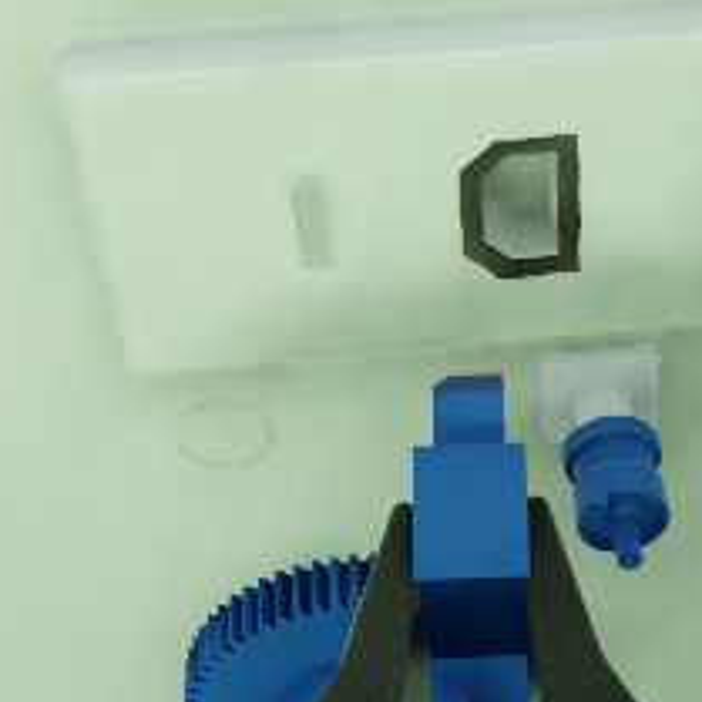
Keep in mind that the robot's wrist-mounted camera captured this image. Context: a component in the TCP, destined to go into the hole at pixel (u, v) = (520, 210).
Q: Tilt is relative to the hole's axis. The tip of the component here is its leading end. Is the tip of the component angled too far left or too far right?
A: Too far right

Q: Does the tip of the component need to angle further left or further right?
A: Further left

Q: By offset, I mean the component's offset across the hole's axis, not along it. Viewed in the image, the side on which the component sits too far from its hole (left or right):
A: Left

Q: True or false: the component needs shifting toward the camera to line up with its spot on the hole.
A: False

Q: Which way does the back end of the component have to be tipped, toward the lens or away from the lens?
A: Toward the lens
